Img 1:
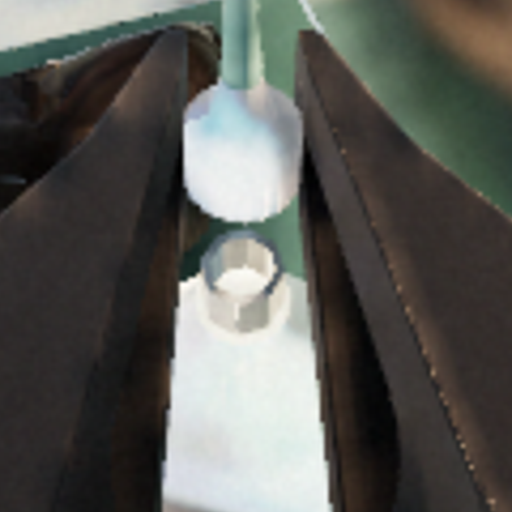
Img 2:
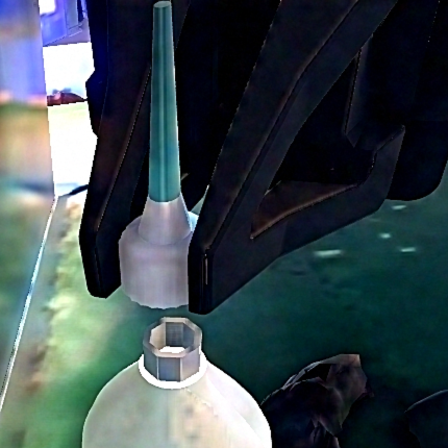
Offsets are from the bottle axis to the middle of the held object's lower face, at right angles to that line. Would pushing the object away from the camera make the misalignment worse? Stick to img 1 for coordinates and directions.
Yes
